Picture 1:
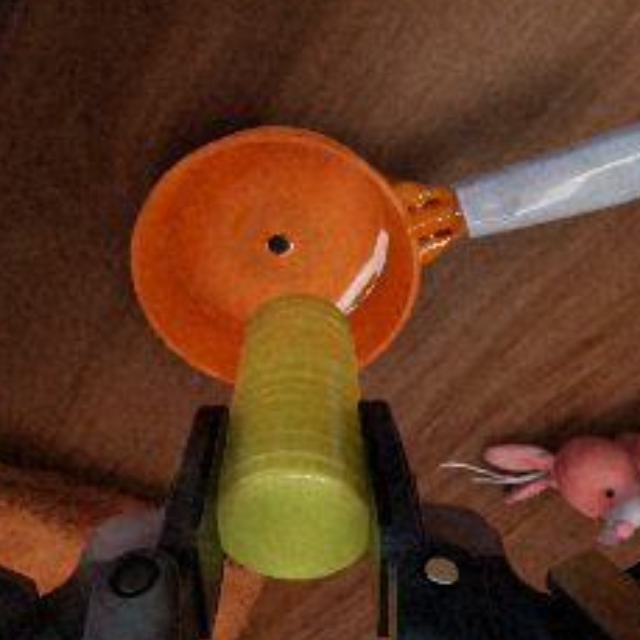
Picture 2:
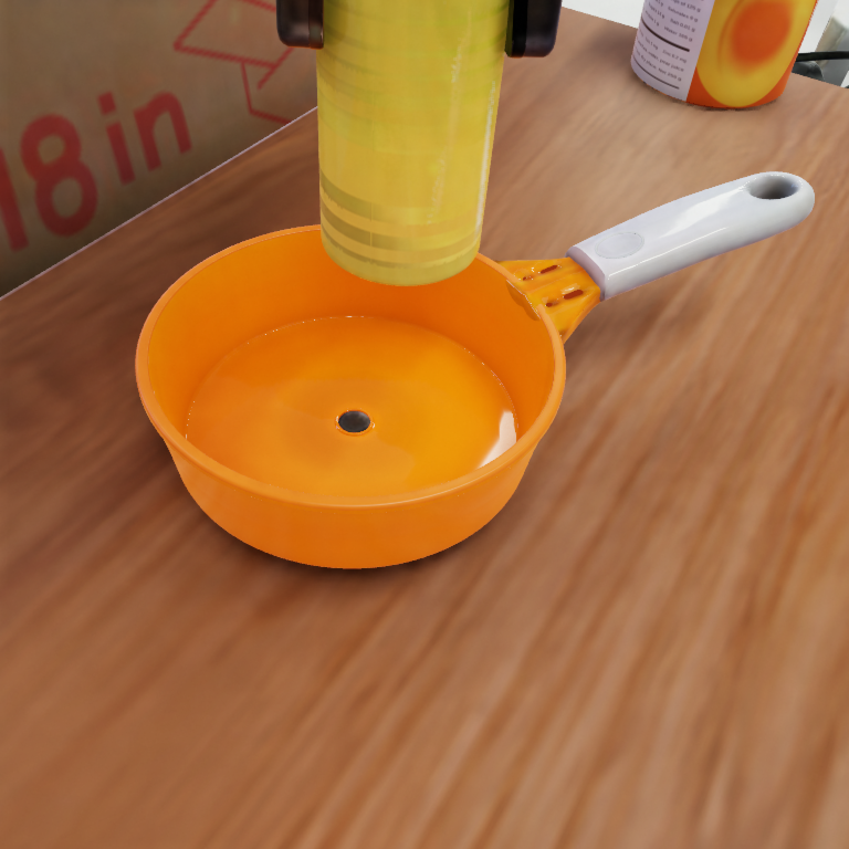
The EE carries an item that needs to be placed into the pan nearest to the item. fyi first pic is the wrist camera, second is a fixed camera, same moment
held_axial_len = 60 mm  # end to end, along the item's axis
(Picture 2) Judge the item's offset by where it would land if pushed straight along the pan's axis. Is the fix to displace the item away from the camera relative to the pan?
Yes
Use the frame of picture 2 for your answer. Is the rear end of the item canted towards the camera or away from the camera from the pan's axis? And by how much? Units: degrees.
1 degree towards
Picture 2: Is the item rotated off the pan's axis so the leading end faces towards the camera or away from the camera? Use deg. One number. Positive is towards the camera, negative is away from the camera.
-1
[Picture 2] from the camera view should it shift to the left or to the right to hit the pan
to the left
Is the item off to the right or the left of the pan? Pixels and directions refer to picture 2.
It's off to the right.
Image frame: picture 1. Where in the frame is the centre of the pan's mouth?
[273, 276]
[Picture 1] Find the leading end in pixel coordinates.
[298, 339]
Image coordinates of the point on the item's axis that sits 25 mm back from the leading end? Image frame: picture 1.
[296, 400]
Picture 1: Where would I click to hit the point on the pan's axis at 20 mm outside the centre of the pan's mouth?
[270, 310]
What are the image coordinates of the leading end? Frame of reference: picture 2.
[400, 239]
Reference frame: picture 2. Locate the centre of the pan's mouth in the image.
[355, 341]
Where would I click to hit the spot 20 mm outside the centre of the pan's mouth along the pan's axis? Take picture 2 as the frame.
[356, 262]
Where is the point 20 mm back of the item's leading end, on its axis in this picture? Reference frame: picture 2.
[405, 139]
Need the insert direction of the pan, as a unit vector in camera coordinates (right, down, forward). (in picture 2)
[-0.07, 0.70, 0.72]
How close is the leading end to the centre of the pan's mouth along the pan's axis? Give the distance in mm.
28.2 mm
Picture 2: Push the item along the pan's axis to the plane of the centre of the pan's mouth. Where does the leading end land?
[394, 353]
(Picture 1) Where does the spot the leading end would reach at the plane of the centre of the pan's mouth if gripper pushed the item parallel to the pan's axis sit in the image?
[300, 288]
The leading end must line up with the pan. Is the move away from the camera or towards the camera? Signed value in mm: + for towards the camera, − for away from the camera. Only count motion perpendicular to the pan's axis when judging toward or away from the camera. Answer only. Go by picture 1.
3.3
